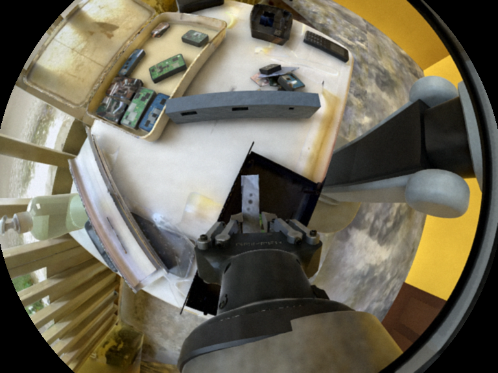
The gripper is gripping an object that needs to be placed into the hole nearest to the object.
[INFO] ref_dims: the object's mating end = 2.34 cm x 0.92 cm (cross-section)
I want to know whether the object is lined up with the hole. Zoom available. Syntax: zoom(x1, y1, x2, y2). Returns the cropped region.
zoom(130, 70, 340, 280)
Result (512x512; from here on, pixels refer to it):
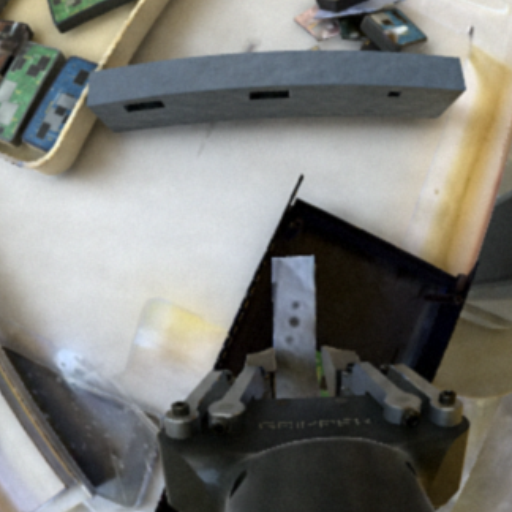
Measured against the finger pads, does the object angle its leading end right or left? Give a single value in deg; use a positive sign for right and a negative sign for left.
-1
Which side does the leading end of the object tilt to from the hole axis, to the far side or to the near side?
Far side
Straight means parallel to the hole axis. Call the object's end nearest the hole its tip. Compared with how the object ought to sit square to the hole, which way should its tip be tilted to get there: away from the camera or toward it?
Toward it
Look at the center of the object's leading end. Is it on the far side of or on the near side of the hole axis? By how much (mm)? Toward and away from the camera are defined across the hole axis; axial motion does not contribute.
Hard to tell from this view: somewhere between 12 mm to the near side and 2 mm to the near side. A closer look or another angle would help.
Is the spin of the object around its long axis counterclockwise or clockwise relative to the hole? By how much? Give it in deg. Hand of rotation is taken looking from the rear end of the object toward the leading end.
0°
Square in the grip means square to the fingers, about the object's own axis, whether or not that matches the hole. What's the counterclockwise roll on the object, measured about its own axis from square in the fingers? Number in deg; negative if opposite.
-1
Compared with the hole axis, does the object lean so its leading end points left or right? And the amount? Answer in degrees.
Right, 1°
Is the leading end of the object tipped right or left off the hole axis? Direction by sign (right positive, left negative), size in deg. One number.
1
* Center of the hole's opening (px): (269, 95)
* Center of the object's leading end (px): (293, 257)
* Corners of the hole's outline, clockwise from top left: (248, 92), (290, 90), (289, 98), (249, 99)
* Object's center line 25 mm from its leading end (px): (295, 303)
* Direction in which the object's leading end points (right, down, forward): [-0.05, -0.99, 0.11]
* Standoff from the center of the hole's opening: 100 mm
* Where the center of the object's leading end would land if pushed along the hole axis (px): (283, 89)
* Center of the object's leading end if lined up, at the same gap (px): (278, 259)
